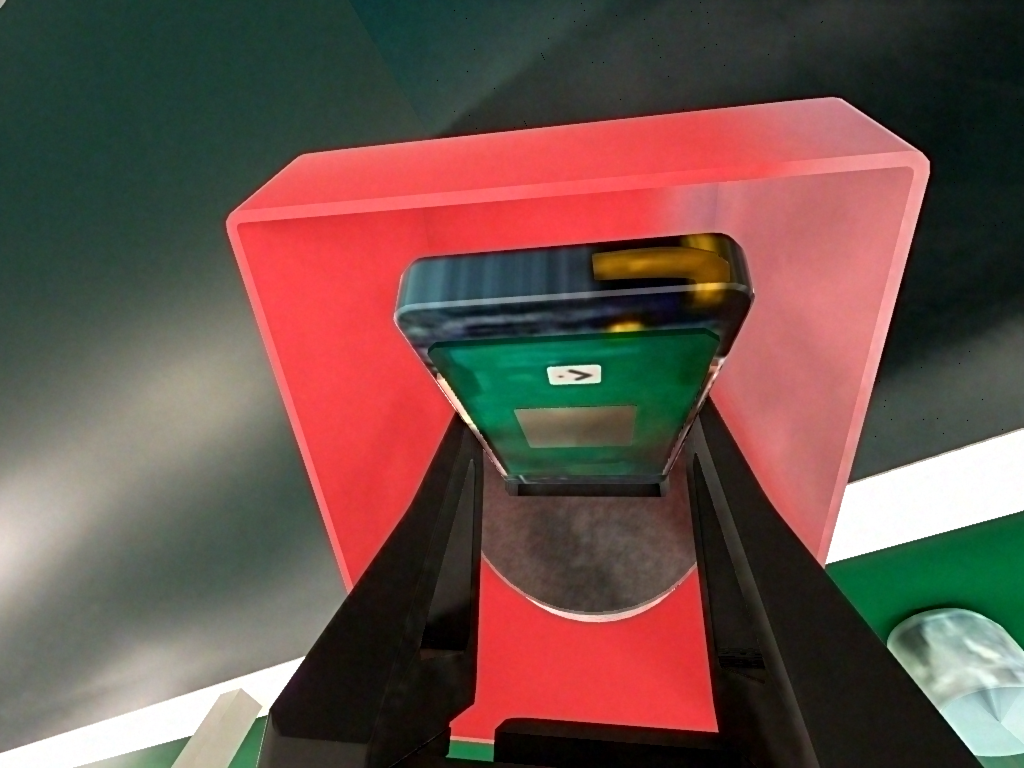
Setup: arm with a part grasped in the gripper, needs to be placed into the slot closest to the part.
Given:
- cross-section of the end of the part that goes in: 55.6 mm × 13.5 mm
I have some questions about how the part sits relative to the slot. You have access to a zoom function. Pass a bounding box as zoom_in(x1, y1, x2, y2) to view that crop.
zoom_in(400, 60, 860, 520)
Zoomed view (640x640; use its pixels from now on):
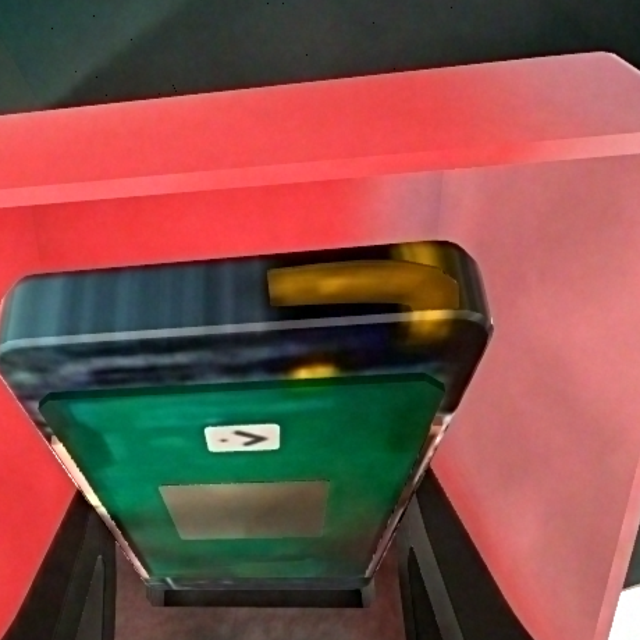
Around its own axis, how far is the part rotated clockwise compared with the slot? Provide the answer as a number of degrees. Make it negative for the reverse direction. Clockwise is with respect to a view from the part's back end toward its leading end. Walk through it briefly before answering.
Across its leading end, its midline runs from (156, 570) to (359, 568)
Matched to the slot, that would run from (156, 569) to (359, 569)
So it's rolled about 0°
Answer: 0
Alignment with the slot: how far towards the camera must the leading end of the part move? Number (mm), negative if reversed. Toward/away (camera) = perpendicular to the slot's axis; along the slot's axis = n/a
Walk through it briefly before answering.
Leading end at (255, 569), slot at (256, 575)
Gap along the axis ≈ 6.0 mm
Pushed straight in, it lands at (256, 577)
Its miss has a component of 2.0 px closer to the camera
Scale that way ≈ 3.62 px/mm
Offset = 2.0 / 3.62 = 0.6 mm
Answer: -0.6
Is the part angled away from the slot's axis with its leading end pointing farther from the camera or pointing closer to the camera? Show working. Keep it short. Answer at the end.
Leading end at (255, 569)
50 mm back along its center line: (247, 498)
If it were straight, that would be at (244, 483)
The difference has a component of 14.5 px closer to the camera
At about 4.68 px/mm, that's 14.5 / 4.68 = 3.1 mm
Its back end leans asin(3.1 / 50) = 4° that way, so its leading end points farther from the camera
Answer: farther
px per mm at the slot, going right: 3.8
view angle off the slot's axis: 19 degrees
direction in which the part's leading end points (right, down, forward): [0.16, 0.43, 0.89]
